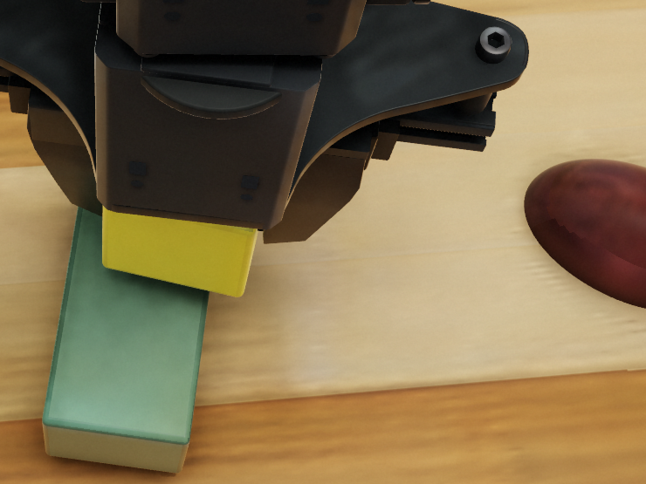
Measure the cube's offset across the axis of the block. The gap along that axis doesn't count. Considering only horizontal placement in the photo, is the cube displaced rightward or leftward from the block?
It's displaced rightward.

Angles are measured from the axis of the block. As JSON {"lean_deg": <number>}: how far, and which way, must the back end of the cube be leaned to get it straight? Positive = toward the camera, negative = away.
{"lean_deg": 8}

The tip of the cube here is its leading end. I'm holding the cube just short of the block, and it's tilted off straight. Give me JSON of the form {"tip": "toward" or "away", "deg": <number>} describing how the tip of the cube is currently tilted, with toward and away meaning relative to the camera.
{"tip": "toward", "deg": 8}

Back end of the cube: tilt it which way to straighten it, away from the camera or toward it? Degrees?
Toward the camera, 8°

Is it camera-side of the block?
No.

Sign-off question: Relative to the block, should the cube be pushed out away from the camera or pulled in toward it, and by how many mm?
In toward the camera, 14.2 mm

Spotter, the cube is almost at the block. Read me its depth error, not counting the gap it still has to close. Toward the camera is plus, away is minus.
-14.2 mm

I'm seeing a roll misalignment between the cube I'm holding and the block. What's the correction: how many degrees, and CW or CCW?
6° CCW

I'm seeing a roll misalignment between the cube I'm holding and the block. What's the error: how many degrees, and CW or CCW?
6° CW
